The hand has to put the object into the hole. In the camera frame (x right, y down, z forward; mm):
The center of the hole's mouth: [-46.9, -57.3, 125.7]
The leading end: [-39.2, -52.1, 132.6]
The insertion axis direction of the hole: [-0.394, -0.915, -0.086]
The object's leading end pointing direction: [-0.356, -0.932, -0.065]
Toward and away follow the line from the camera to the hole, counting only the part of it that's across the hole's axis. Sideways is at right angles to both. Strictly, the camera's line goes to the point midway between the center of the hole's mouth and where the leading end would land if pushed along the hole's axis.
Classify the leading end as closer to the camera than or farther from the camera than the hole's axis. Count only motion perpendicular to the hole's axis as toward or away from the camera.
farther
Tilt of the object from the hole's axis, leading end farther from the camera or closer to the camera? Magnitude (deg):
farther, 1°
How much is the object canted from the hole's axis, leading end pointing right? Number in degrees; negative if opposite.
+3
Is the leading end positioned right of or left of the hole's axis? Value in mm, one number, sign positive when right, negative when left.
+5.8
